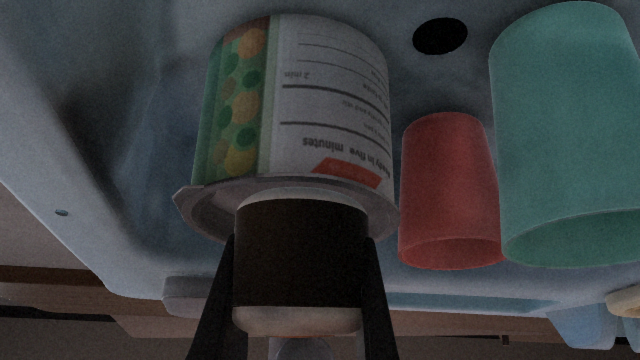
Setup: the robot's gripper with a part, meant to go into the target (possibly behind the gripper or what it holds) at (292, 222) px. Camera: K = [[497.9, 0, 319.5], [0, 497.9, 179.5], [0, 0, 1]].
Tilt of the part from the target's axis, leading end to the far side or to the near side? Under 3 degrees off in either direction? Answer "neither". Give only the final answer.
Near side
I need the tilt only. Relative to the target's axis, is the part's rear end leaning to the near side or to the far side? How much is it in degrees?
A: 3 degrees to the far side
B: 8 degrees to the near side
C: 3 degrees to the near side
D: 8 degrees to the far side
D
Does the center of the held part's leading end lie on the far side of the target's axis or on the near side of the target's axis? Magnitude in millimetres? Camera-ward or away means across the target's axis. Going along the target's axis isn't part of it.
Near side, 29 mm
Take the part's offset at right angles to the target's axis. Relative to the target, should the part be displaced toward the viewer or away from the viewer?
Away from the viewer
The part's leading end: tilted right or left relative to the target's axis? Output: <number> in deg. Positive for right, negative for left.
-1
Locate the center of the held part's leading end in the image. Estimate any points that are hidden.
[303, 200]
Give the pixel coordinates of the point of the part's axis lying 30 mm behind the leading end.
[300, 323]
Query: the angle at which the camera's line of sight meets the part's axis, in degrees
75 degrees
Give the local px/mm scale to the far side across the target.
1.1
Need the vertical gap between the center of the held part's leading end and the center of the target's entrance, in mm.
5 mm
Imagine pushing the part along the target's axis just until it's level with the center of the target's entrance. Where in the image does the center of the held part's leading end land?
[303, 183]
